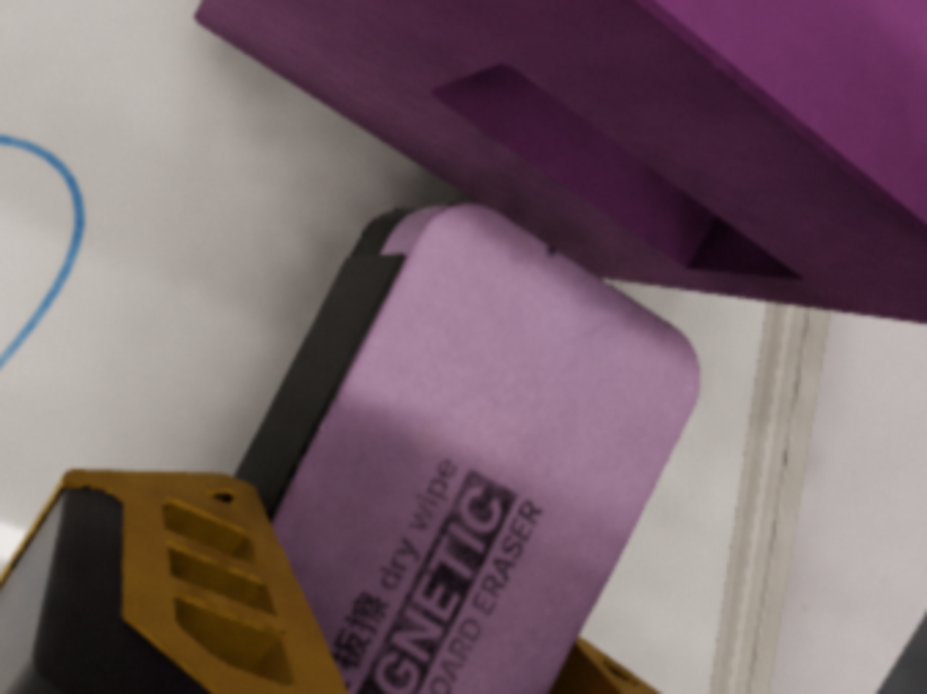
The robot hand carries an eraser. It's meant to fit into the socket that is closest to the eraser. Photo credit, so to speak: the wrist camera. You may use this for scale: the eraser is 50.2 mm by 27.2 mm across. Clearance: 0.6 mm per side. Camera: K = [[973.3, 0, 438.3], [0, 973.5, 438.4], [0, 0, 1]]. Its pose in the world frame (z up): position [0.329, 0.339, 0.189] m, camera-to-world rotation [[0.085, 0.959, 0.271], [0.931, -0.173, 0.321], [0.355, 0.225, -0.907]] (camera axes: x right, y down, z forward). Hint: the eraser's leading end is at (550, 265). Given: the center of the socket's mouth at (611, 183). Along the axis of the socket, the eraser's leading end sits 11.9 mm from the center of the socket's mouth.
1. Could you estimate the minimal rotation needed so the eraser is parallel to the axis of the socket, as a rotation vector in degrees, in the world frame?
[2, 3, 1]

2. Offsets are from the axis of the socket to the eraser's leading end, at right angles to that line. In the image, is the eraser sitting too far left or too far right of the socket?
Left

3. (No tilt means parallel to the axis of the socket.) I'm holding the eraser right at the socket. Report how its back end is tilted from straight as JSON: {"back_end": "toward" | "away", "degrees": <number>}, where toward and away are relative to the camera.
{"back_end": "toward", "degrees": 3.9}

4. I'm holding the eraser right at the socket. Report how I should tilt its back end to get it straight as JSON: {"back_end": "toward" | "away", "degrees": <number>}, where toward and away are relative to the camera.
{"back_end": "away", "degrees": 3.9}

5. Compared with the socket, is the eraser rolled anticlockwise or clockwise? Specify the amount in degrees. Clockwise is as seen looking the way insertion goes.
0.7 degrees clockwise

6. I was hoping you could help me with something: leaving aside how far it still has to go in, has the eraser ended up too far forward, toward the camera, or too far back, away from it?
back

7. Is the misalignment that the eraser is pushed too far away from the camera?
Yes

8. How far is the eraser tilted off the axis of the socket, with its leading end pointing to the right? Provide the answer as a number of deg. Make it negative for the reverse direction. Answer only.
-1.0

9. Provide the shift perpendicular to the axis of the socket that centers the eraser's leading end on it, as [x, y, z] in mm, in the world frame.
[-1.5, -2.2, 10.1]

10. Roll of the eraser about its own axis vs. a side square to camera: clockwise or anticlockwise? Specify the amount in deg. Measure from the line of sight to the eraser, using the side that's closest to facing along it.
26.1 degrees clockwise

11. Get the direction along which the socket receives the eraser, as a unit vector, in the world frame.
[-0.82, 0.57, 0.00]

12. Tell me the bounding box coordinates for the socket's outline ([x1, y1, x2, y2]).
[422, 62, 807, 281]

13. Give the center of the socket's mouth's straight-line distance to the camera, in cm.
13.9 cm

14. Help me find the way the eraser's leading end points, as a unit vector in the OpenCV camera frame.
[0.45, -0.89, 0.03]

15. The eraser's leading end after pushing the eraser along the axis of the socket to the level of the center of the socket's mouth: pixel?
(588, 193)

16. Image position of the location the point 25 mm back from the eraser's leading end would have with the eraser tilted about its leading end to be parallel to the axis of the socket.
(471, 416)

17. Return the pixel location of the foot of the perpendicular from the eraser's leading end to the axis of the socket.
(570, 261)
